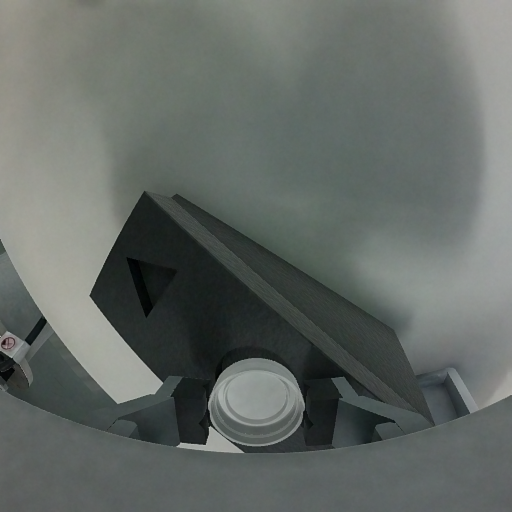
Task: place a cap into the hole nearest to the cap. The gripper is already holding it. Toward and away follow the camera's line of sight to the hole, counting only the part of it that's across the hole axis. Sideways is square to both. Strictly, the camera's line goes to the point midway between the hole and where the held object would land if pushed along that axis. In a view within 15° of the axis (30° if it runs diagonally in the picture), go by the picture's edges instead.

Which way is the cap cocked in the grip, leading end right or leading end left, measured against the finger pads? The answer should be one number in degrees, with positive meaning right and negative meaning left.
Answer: 0

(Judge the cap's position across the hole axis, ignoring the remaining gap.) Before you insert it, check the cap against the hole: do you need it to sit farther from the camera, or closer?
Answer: Closer

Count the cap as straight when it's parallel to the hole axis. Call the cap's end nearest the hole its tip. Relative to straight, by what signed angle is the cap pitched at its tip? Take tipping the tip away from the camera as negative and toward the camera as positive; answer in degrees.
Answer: -9°

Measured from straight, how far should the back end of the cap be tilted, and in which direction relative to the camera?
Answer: 9°, away from the camera

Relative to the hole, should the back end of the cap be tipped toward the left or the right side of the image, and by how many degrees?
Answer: Toward the left side, 12 degrees

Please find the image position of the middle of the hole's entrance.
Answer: [254, 384]

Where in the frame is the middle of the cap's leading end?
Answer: [256, 394]

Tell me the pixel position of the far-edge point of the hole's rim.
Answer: [239, 411]

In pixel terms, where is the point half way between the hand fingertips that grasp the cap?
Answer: [256, 396]

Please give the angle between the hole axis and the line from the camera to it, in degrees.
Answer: 35

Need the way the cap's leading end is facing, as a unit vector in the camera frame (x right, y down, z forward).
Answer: [0.01, 0.00, 1.00]

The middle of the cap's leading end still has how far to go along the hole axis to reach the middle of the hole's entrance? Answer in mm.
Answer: 4 mm

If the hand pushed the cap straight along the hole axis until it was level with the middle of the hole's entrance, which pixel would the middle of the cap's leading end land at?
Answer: [259, 389]
